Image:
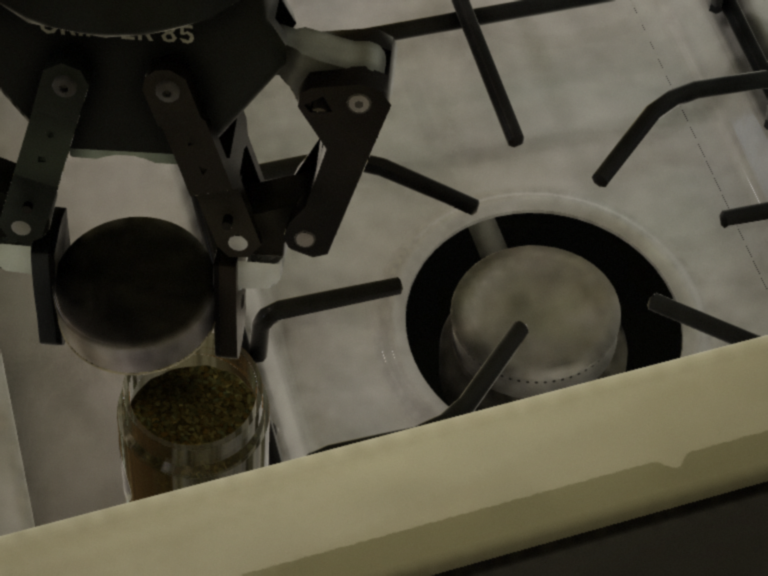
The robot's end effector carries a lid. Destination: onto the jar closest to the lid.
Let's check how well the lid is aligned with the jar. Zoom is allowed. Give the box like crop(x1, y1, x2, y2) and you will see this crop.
crop(0, 30, 430, 460)
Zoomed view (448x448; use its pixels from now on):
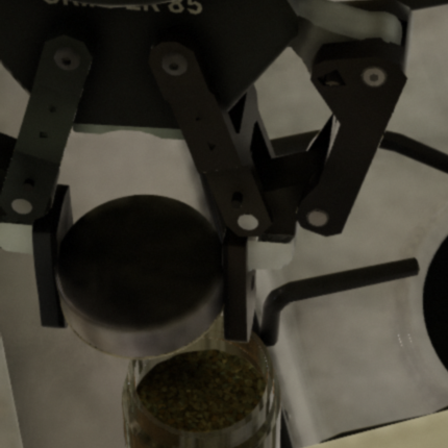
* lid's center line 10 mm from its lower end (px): (140, 268)
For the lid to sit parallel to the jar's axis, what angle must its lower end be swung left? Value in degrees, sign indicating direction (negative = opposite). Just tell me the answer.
4
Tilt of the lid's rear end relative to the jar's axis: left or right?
left
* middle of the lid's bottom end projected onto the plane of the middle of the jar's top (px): (148, 330)
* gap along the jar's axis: 21.1 mm
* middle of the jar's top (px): (200, 373)
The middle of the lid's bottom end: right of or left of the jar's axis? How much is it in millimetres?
left, 13.6 mm
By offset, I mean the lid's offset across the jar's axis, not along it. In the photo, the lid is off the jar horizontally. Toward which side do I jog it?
The right side
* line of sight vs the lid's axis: 34 degrees
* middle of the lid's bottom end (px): (144, 289)
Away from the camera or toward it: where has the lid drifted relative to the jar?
Away from it
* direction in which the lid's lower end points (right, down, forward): [0.01, 0.56, 0.83]
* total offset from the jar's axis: 20.5 mm
